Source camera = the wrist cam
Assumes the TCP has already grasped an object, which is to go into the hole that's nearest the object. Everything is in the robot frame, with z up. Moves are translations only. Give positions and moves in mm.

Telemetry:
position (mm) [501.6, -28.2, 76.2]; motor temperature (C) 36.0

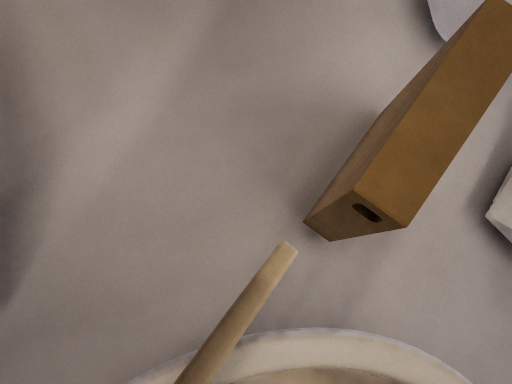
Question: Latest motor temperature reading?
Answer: 36.0 C
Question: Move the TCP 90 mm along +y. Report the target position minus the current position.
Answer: [0.0, 90.0, 0.0]
